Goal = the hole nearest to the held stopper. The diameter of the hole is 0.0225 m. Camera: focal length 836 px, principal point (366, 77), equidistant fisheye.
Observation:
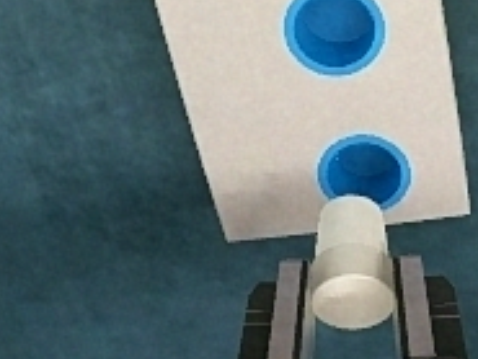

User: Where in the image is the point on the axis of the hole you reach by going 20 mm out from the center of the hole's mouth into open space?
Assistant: (360, 213)
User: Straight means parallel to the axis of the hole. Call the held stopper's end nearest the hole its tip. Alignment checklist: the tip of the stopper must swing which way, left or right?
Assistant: right
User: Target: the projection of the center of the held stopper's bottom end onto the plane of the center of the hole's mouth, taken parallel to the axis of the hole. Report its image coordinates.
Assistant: (357, 156)
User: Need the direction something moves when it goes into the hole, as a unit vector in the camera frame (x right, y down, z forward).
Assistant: [0.04, -0.43, 0.90]
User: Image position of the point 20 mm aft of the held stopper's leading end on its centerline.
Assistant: (352, 273)
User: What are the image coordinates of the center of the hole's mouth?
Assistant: (364, 175)
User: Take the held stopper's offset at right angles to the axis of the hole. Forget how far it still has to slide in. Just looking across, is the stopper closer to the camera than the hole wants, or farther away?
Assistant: closer
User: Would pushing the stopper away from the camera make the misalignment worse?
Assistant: No
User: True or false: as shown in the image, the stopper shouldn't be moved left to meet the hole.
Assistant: True
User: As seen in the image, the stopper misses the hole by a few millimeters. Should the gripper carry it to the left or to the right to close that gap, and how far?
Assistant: To the right, 2.5 mm
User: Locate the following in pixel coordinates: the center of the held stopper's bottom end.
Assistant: (351, 216)
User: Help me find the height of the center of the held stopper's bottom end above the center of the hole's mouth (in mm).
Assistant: 31.0
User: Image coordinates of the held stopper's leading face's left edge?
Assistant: (319, 214)
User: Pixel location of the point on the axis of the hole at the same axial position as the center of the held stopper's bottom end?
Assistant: (358, 236)
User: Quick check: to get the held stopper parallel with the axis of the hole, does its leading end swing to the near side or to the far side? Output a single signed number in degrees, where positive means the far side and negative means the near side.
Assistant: 10.0
